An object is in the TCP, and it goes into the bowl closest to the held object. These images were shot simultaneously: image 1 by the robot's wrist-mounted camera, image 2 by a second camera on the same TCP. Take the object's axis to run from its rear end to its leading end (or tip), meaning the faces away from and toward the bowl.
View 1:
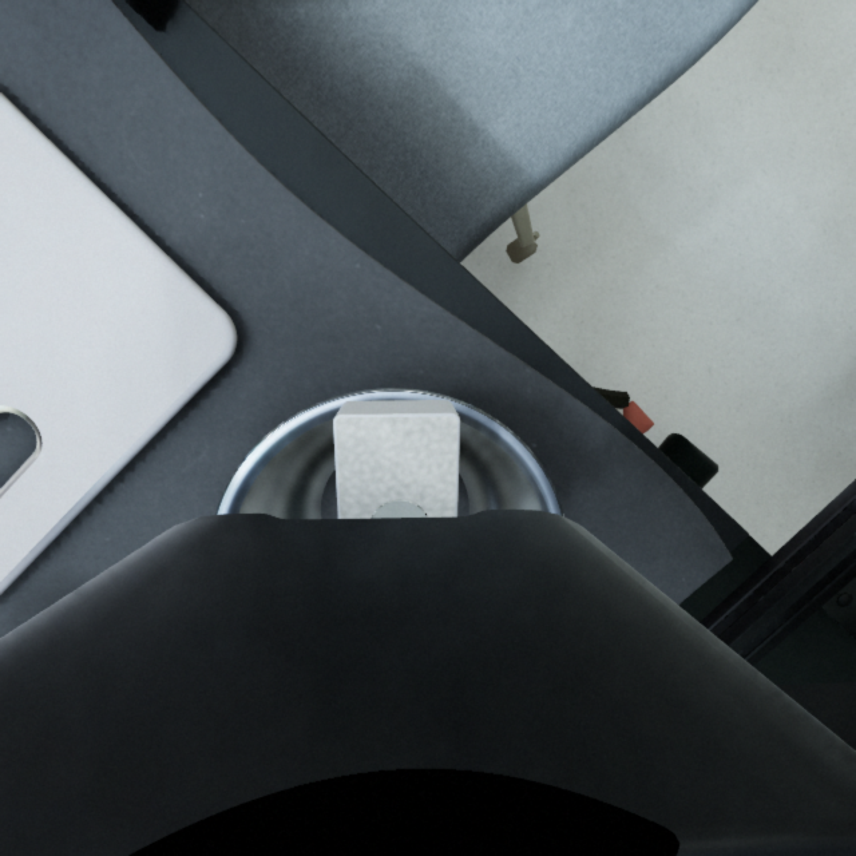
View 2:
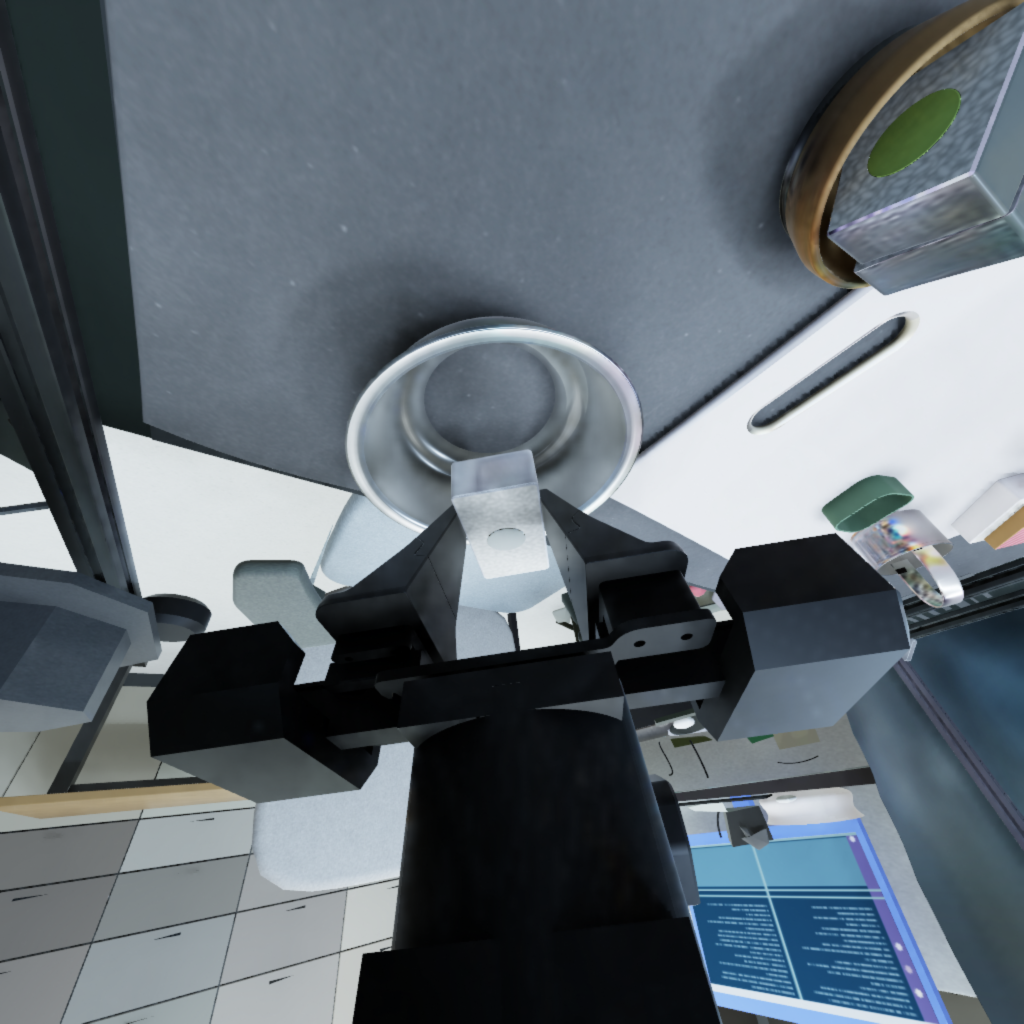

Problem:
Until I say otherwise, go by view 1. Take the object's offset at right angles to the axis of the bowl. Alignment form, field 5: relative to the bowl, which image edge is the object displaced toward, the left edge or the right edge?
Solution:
Right edge

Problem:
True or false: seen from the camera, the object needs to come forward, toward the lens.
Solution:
False
